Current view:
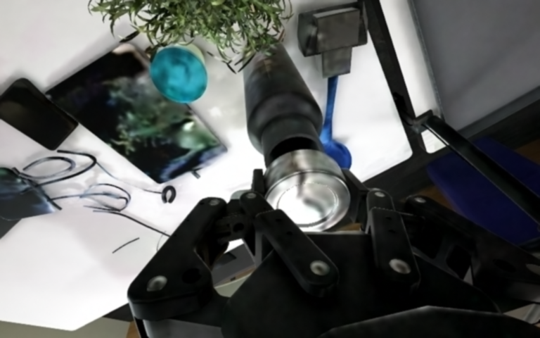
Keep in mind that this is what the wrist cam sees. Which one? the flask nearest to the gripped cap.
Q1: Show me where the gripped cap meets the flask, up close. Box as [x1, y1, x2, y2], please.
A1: [230, 120, 370, 260]
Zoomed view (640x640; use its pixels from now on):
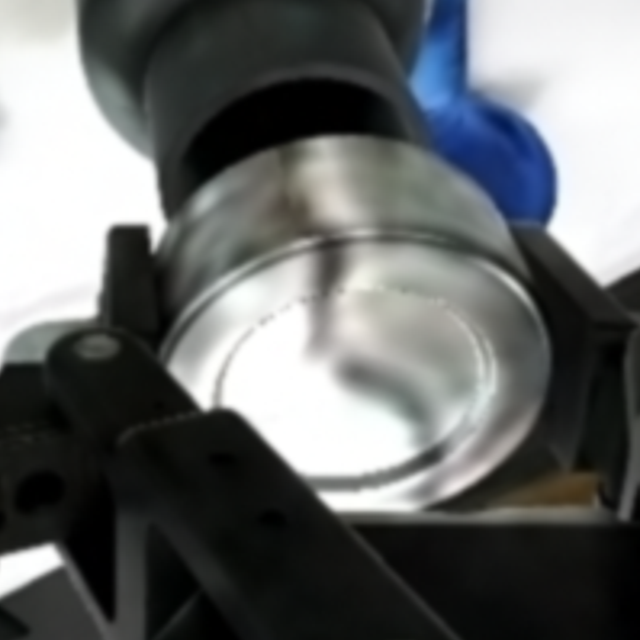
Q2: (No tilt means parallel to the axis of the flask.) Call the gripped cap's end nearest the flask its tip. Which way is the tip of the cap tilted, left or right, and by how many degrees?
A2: Right, 2 degrees
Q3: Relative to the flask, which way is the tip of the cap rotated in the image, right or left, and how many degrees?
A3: Right, 2 degrees
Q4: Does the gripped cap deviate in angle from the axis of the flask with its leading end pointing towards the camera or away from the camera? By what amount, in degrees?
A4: away, 7°
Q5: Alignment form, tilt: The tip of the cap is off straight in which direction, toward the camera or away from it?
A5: The tip is off straight by 7° away from the camera.
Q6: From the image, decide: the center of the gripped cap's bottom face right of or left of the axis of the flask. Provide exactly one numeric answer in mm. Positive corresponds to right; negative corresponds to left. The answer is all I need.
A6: -0.6
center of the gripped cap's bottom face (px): [326, 290]
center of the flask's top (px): [297, 181]
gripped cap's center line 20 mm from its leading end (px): [349, 380]
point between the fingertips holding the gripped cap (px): [315, 268]
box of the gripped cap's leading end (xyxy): [144, 132, 508, 419]
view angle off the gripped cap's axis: 40°
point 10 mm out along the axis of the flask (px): [309, 219]
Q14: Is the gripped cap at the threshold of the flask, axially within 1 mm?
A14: no
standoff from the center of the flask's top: 26.8 mm
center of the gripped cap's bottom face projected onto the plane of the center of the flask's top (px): [293, 181]
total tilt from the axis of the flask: 7°
